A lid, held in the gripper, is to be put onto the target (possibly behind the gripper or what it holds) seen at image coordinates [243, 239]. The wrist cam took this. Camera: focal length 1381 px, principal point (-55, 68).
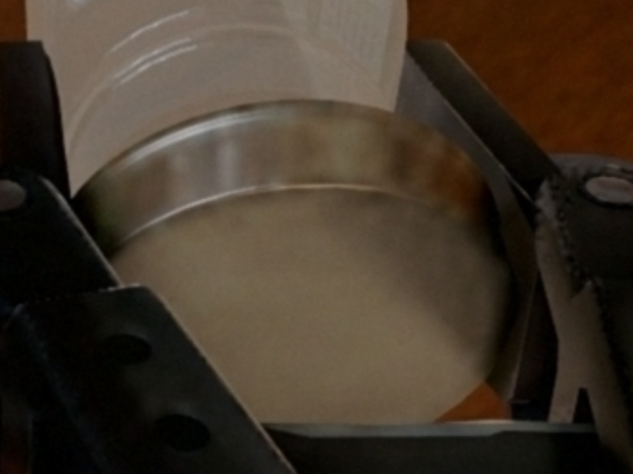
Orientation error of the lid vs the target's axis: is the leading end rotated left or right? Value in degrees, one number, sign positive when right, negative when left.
4.1
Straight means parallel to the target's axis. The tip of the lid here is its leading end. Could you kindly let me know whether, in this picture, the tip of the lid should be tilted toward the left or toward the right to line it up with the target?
The tip should be tilted toward the left.
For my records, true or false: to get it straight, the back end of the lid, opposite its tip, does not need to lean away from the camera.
True
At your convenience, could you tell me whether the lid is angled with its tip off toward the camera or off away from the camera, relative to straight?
Toward
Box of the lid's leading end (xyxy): [45, 94, 495, 391]
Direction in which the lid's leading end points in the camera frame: [0.01, -0.66, 0.75]
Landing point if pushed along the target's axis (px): (255, 223)
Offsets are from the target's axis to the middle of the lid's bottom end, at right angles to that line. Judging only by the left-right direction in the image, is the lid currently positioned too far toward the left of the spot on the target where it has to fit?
No
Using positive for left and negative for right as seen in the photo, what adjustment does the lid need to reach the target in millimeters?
+1.7 mm
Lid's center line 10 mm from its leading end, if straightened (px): (286, 322)
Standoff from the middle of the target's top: 0.0062 m
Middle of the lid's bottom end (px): (266, 258)
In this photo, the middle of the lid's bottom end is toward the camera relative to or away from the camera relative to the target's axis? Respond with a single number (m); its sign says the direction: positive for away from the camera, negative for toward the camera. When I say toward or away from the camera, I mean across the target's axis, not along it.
-0.0017
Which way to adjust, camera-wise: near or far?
Far.
